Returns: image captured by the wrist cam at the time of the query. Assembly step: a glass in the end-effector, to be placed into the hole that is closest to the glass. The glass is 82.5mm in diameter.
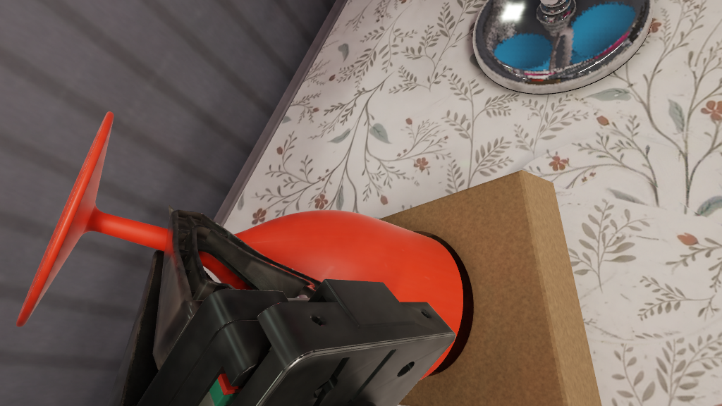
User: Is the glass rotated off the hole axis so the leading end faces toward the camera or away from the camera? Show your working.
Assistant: If it were straight, the glass would be seen about 43° from end-on
It's seen about 46° from end-on
Its tail end leans 46 - 43 = 3° away from the camera, so its leading end points toward the camera
Answer: toward
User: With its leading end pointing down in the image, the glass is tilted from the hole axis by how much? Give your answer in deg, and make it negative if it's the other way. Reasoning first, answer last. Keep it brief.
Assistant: Leading end at [404, 305]
50 mm back along its center line: [334, 286]
If it were straight, that would be at [335, 305]
The difference has a component of 18.9 px up in the image
At about 2.06 px/mm, that's 18.9 / 2.06 = 9.2 mm
Its tail end leans asin(9.2 / 50) = 11° that way, so its leading end points down in the image
Answer: 11
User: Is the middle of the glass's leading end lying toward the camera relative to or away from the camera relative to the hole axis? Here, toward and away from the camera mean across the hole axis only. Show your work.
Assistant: Leading end at [404, 305], hole at [412, 301]
Gap along the axis ≈ 13.4 mm
Pushed straight in, it lands at [419, 305]
Its miss has a component of 7.0 px toward the camera
Scale that way ≈ 1.28 px/mm
Offset = 7.0 / 1.28 = 5.5 mm
Answer: toward
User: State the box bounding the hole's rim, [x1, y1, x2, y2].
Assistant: [365, 231, 473, 376]
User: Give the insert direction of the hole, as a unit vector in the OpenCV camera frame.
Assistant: [0.75, 0.16, 0.65]
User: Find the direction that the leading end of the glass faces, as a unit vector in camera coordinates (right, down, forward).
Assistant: [0.76, 0.33, 0.56]
